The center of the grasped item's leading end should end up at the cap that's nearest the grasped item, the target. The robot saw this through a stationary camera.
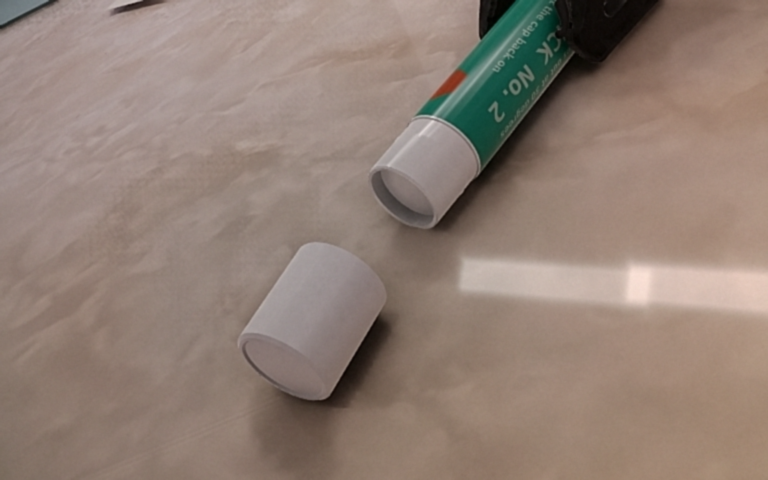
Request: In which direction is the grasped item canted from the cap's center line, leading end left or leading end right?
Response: left
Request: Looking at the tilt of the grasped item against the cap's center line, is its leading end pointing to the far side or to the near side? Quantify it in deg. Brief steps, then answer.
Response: Leading end at (401, 199)
50 mm back along its center line: (520, 56)
If it were straight, that would be at (489, 60)
The difference has a component of 22.4 px to the near side
At about 3.27 px/mm, that's 22.4 / 3.27 = 6.9 mm
Its rear end leans asin(6.9 / 50) = 8° that way, so its leading end points to the far side
=> 8° to the far side
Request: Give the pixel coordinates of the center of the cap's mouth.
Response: (341, 277)
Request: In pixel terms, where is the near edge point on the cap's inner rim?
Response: (354, 256)
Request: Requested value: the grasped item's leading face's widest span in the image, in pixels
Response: 85
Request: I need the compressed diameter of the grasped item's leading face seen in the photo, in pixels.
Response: 41
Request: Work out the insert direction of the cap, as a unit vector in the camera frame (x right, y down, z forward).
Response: [-0.44, 0.71, -0.55]
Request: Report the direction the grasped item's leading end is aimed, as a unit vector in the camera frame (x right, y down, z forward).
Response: [-0.57, 0.70, -0.43]
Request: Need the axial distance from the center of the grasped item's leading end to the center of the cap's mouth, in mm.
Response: 23.8
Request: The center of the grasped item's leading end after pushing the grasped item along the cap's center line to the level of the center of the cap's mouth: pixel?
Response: (348, 283)
